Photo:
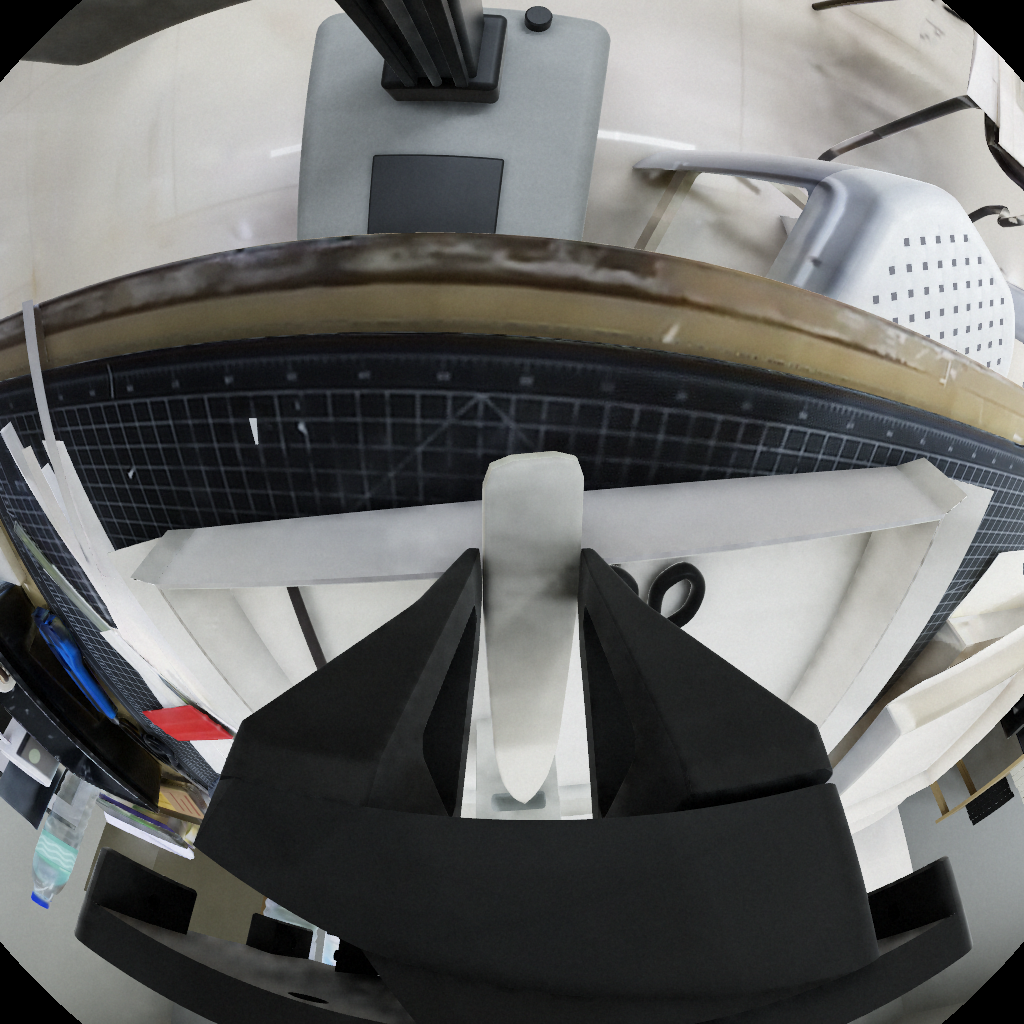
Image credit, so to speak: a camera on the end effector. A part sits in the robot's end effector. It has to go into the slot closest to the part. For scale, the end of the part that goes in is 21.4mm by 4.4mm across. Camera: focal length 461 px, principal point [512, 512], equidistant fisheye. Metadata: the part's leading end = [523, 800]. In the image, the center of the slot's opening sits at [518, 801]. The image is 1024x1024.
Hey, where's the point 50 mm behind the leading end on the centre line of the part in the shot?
[525, 758]

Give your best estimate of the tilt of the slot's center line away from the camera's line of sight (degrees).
20°

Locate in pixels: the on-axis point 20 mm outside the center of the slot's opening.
[514, 787]

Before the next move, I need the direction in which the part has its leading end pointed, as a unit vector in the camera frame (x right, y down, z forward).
[0.00, 0.83, 0.55]

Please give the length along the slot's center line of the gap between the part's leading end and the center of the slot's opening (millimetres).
0 mm

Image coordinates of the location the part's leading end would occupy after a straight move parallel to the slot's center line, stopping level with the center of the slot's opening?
[523, 800]

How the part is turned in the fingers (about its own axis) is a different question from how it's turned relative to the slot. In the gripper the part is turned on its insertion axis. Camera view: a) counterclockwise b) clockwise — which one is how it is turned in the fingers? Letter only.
a

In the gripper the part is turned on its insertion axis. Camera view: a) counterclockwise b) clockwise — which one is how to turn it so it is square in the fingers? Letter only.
b

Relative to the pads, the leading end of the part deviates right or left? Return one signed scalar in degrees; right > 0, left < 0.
-1

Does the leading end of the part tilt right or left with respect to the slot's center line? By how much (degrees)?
Left, 6°

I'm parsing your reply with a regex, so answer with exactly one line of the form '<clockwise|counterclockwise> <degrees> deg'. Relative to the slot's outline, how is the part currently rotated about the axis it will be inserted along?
counterclockwise 9 deg

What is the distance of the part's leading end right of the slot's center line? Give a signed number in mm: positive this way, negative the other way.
3

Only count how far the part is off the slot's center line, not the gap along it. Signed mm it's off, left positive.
-3 mm
